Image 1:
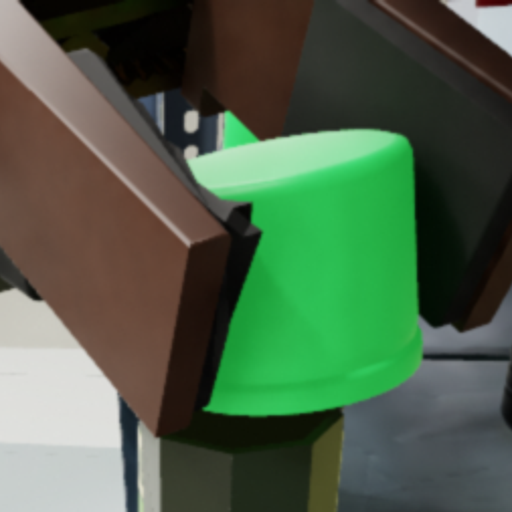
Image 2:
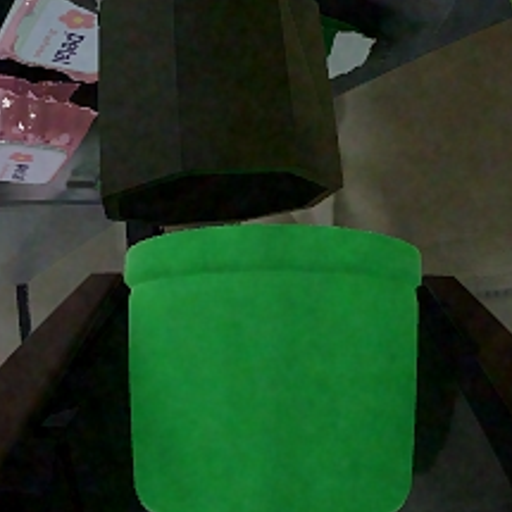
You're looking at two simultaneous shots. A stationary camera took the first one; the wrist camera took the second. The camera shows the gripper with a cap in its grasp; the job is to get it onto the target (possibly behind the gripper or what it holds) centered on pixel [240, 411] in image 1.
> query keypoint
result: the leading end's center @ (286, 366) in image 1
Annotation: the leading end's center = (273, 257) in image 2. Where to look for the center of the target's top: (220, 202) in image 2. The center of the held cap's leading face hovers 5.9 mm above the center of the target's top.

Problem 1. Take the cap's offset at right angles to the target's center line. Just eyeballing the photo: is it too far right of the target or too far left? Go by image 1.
It's too far right.

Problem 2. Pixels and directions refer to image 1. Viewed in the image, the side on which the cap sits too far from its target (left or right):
Right
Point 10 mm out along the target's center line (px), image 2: (229, 300)
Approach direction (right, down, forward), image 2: [-0.10, -0.99, -0.03]
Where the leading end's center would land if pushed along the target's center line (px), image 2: (267, 202)
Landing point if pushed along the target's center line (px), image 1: (283, 409)

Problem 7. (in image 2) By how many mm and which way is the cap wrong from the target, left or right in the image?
5 mm right

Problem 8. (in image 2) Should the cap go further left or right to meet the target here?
left

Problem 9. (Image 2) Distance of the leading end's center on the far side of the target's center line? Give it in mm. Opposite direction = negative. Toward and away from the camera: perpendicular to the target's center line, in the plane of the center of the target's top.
2

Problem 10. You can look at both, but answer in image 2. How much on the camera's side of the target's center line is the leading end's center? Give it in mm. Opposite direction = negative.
-2
